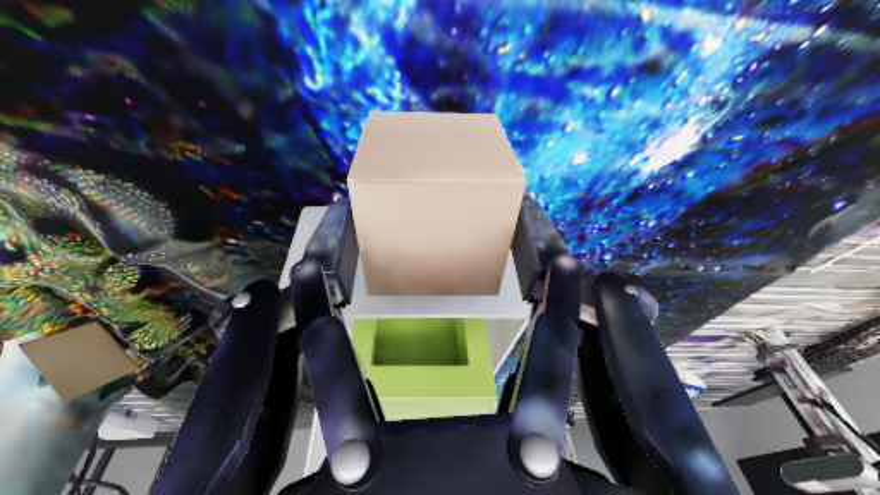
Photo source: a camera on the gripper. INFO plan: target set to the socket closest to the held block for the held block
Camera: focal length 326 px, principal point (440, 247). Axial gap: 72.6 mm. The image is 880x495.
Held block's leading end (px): (432, 250)
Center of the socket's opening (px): (420, 320)
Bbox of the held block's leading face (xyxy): [367, 215, 498, 296]
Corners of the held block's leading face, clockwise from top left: (380, 215), (481, 216), (498, 296), (367, 296)
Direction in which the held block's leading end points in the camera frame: [-0.04, 0.74, 0.67]
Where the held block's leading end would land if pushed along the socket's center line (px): (419, 319)
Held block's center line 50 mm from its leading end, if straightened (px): (447, 169)
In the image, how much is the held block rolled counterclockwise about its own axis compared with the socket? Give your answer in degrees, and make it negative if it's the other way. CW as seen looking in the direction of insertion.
-1.4
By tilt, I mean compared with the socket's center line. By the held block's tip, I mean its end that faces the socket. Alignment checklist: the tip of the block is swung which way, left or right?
right
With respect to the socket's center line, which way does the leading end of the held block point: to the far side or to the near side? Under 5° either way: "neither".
Near side
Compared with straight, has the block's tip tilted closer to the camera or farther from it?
Closer to the camera.
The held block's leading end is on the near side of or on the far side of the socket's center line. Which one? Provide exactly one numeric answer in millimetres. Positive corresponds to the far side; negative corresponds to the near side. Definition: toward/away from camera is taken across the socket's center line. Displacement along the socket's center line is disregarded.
0.4
